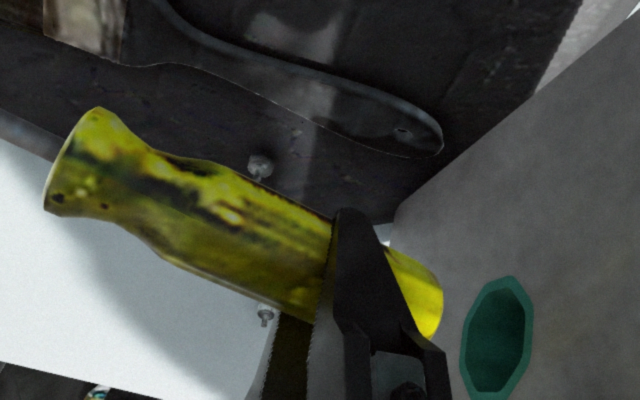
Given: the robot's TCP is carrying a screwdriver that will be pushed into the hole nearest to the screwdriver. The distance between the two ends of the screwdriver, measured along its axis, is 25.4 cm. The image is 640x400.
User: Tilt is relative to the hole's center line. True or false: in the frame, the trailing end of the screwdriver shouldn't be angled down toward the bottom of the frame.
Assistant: False

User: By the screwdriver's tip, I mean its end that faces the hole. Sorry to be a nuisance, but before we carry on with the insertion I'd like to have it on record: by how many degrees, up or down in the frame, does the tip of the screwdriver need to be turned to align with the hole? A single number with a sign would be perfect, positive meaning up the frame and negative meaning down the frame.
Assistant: +8°

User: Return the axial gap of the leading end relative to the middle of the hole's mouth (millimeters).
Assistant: 20.5 mm

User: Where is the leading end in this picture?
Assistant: [423, 318]

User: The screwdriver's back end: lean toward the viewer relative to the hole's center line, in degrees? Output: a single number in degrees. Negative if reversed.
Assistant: 8

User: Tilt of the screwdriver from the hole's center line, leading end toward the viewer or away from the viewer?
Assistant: away

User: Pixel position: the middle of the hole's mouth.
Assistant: [492, 339]

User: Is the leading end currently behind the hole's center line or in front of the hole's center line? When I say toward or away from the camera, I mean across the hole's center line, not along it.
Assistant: in front

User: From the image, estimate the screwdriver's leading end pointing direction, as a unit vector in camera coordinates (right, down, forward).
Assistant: [0.86, 0.44, 0.26]

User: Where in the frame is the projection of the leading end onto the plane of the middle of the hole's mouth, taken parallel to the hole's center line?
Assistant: [500, 341]
